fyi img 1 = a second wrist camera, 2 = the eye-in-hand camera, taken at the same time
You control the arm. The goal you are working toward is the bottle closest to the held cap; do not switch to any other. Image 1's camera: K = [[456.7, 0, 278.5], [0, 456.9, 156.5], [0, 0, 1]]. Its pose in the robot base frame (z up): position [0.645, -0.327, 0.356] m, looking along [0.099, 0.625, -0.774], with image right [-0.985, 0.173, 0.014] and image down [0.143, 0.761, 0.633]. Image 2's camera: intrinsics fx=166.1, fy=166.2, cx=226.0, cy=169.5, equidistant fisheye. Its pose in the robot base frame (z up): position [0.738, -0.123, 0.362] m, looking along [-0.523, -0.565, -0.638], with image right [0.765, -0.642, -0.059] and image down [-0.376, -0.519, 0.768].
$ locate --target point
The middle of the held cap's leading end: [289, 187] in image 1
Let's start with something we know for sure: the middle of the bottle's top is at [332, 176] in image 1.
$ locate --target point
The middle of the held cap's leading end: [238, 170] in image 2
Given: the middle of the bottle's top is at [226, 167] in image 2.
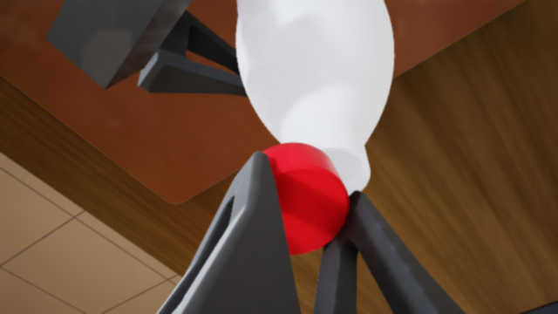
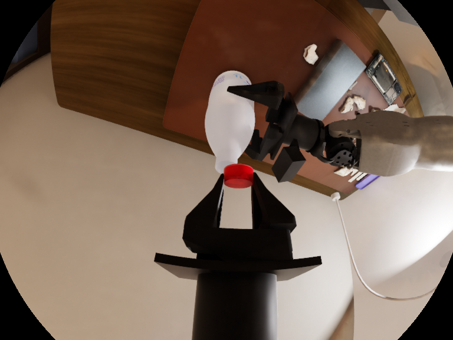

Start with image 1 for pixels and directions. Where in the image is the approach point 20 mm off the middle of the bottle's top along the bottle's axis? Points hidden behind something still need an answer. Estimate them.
[339, 221]
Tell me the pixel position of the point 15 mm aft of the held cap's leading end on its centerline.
[298, 213]
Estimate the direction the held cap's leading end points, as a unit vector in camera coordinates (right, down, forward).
[-0.14, -0.44, 0.89]
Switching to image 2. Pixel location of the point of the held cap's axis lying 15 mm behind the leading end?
[238, 183]
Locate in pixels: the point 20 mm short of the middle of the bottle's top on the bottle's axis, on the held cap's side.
[224, 182]
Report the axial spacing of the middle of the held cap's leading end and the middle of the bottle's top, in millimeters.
7.1 mm
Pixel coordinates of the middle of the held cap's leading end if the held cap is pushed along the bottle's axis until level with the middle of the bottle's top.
[238, 165]
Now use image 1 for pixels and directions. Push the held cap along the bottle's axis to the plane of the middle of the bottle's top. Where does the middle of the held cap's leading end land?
[288, 172]
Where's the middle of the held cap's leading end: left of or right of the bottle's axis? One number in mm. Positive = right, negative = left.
-14.1
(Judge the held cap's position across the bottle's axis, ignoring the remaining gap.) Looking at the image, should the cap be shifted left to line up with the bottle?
No
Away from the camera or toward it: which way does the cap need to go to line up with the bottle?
away
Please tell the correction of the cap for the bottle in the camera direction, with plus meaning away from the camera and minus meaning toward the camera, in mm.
+3.7 mm
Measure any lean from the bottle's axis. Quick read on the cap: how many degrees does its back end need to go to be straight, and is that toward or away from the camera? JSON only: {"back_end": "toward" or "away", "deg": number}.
{"back_end": "away", "deg": 12.2}
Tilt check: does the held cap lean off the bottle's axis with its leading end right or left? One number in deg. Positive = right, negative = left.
-8.8
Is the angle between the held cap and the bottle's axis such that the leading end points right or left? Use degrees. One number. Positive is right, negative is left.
-8.8
